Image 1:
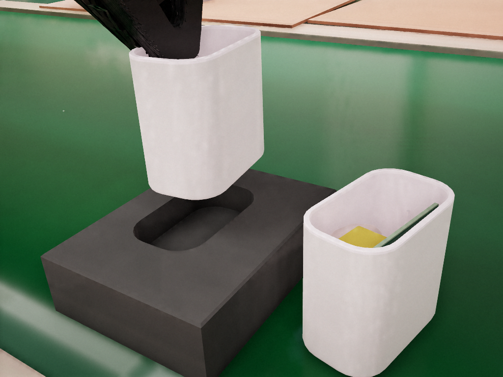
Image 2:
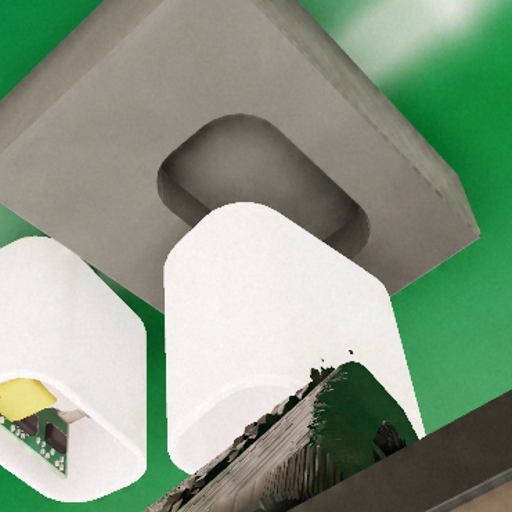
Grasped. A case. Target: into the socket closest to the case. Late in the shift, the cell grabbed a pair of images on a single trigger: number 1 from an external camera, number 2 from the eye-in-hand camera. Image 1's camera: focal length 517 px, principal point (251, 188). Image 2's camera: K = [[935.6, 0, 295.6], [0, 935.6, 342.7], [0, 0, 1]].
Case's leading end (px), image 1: (209, 167)
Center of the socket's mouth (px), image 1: (196, 212)
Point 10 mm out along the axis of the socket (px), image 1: (193, 186)
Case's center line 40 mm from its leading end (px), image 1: (199, 47)
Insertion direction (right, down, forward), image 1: [0.04, 0.88, 0.47]
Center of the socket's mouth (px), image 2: (267, 209)
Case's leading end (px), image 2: (279, 285)
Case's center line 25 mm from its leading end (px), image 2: (294, 383)
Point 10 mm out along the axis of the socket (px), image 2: (272, 241)
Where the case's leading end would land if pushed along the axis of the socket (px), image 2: (272, 233)
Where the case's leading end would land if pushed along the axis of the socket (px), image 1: (213, 207)
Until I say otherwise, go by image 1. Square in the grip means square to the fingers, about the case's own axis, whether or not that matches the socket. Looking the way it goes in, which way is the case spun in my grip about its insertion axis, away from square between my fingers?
Counterclockwise
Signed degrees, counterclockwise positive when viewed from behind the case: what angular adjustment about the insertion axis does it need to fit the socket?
-7
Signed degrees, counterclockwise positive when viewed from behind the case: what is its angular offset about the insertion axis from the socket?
+7
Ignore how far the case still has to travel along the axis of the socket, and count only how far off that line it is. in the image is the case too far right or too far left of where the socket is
too far right
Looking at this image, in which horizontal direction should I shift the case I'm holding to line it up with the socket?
To the left.
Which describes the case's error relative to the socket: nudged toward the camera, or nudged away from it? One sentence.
It's nudged away from the camera.
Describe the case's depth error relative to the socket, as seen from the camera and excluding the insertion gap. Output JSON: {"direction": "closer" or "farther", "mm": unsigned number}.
{"direction": "farther", "mm": 1.9}
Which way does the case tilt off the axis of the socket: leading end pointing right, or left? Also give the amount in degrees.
0°
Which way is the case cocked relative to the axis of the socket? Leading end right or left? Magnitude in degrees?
0°
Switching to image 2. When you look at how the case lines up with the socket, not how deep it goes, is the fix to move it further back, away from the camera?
No
